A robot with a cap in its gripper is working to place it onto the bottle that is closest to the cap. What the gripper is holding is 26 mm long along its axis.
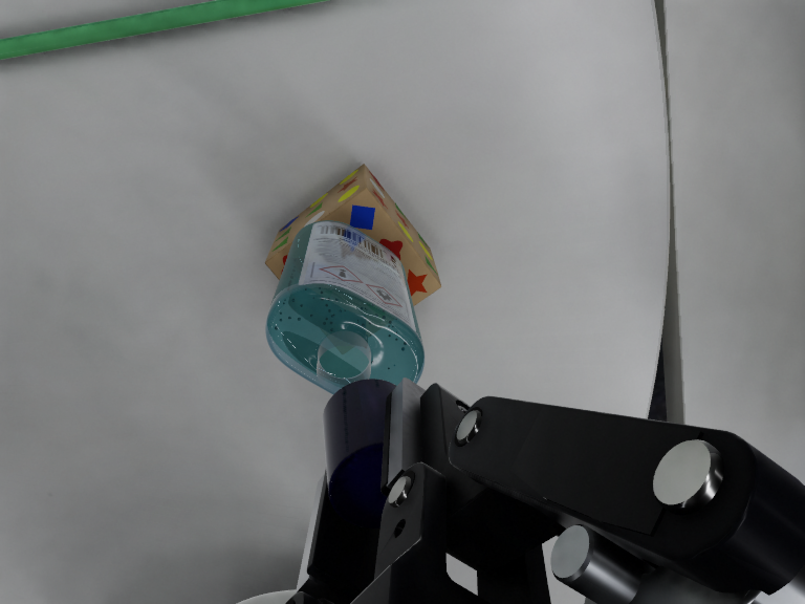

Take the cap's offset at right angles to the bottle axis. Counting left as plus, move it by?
6.5 mm

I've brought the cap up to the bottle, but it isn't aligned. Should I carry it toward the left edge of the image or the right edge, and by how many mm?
The left edge, 6.5 mm

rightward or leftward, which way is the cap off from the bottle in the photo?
rightward

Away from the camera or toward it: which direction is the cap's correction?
Toward the camera.

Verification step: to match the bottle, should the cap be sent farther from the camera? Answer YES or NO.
NO

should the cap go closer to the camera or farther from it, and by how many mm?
closer to the camera, 1.6 mm

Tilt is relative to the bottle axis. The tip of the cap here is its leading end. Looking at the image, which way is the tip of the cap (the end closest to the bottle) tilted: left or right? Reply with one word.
left

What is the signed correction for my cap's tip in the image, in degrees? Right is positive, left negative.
6°

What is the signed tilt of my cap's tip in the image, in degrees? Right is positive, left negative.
-6°

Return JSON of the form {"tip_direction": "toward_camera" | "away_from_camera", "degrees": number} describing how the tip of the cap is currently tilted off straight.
{"tip_direction": "toward_camera", "degrees": 5}

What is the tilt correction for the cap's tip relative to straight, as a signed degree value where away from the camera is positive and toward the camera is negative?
+5°
